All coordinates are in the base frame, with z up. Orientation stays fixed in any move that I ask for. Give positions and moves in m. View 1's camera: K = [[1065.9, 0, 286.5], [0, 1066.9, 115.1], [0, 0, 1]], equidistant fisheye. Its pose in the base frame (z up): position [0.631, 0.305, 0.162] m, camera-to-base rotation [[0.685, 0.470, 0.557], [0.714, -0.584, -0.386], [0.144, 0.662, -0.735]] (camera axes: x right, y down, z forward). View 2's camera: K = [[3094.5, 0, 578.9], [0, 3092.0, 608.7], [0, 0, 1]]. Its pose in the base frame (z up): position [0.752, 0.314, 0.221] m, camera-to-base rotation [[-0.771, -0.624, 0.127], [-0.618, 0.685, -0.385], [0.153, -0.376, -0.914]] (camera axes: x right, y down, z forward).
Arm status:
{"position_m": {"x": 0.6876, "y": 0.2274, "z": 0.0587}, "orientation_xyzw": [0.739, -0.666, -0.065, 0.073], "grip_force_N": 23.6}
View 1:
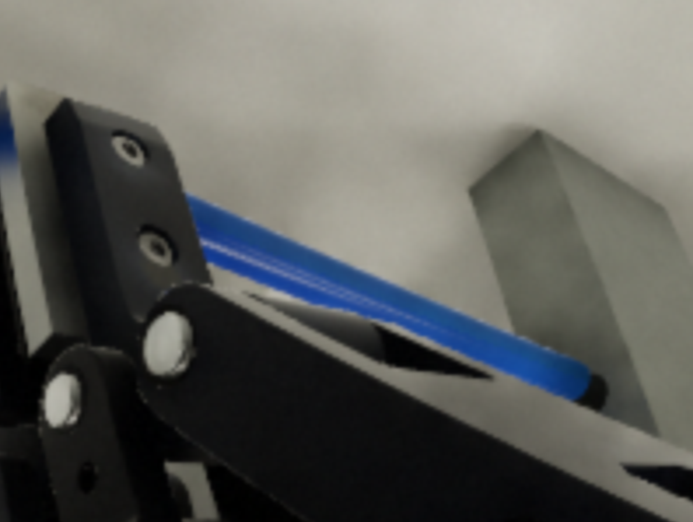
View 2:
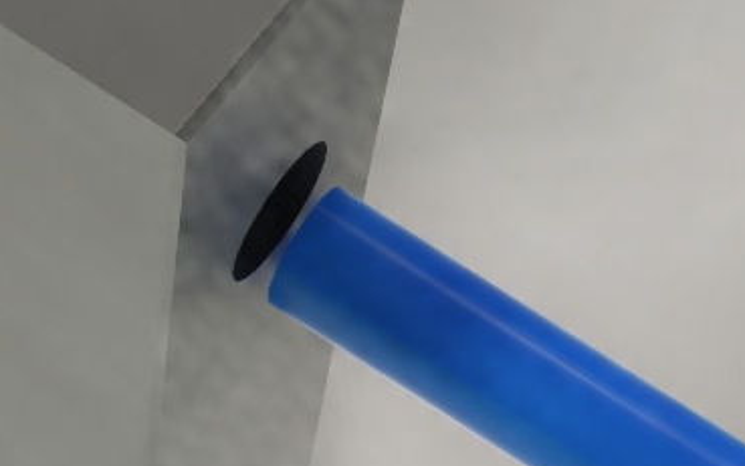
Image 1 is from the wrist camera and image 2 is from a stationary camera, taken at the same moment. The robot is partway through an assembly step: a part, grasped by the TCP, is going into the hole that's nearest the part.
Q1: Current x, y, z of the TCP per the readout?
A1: {"x": 0.6876, "y": 0.2274, "z": 0.0587}
